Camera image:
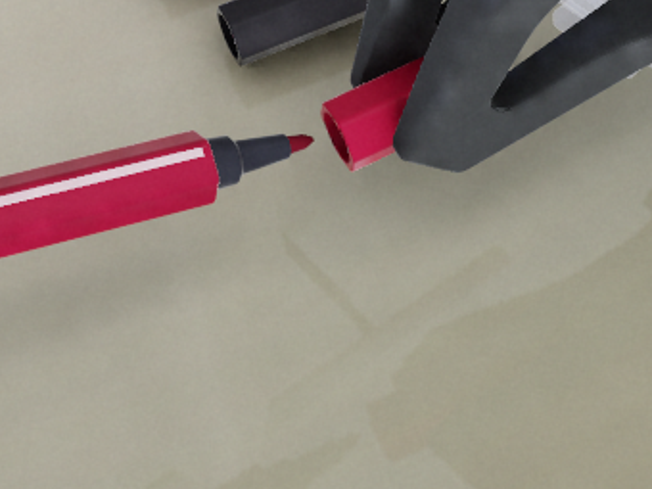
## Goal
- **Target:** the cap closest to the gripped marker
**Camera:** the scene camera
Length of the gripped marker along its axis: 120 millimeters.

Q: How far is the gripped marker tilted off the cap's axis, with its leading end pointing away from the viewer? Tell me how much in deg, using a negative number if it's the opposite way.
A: 12
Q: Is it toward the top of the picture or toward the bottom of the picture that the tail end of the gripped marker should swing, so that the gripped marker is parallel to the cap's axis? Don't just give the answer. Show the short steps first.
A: Leading end at [313, 138]
30 mm back along its center line: [124, 186]
If it were straight, that would be at [128, 224]
The difference has a component of 36.1 px toward the top of the picture
At about 6.98 px/mm, that's 36.1 / 6.98 = 5.2 mm
Its tail end leans asin(5.2 / 30) = 10° that way, so its leading end points toward the bottom of the picture
=> down
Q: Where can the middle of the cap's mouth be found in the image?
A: [336, 137]
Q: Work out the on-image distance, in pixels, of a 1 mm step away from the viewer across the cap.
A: 1.3
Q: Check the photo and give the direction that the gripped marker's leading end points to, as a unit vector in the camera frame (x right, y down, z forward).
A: [0.88, -0.22, 0.41]
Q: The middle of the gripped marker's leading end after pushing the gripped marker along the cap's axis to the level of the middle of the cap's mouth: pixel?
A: [332, 130]
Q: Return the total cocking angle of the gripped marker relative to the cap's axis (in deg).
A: 16 degrees
